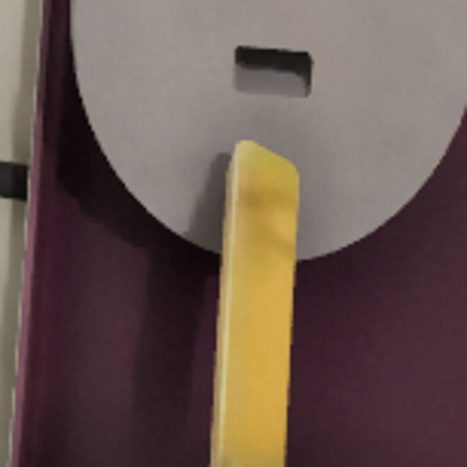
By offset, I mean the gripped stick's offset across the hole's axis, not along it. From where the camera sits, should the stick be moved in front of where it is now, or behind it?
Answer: in front
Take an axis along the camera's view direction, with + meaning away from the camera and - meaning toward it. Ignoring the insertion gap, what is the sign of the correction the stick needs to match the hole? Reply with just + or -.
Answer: -
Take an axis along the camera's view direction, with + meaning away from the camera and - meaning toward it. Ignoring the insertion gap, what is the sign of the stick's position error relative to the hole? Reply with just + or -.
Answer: +
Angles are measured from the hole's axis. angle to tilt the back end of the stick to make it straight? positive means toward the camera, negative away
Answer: +2°
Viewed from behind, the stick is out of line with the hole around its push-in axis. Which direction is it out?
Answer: Clockwise
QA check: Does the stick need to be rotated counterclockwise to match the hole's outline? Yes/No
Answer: Yes
